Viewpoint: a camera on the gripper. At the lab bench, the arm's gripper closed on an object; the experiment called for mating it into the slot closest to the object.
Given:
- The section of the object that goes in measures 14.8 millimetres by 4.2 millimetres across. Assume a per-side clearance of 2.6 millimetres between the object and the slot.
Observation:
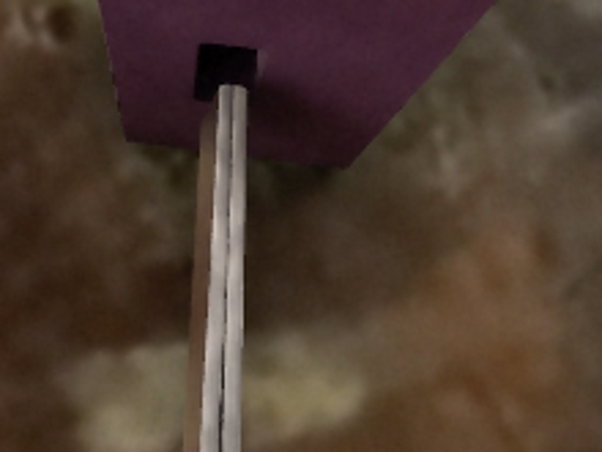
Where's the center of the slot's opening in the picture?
(227, 78)

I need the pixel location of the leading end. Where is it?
(223, 104)

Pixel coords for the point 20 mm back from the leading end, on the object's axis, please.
(217, 238)

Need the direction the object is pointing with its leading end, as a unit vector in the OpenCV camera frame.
[0.05, -0.96, 0.27]

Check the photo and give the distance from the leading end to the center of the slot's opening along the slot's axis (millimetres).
3.0

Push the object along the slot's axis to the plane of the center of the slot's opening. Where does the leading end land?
(225, 85)

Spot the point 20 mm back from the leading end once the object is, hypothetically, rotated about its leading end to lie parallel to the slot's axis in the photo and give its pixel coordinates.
(207, 237)

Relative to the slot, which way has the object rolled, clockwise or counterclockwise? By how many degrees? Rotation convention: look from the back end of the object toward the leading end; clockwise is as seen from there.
8 degrees clockwise

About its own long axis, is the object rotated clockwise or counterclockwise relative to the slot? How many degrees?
8 degrees clockwise

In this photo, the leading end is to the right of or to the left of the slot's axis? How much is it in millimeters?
0.2 mm left

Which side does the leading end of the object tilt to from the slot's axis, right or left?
Left

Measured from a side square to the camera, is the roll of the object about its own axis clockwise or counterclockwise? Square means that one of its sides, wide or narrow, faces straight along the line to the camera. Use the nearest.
Clockwise

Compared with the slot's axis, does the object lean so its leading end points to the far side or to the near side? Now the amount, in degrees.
1 degree to the far side

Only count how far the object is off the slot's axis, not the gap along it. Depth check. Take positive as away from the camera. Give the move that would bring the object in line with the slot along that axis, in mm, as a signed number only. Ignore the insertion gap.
-2.5

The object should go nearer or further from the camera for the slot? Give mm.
Nearer, 2.5 mm.
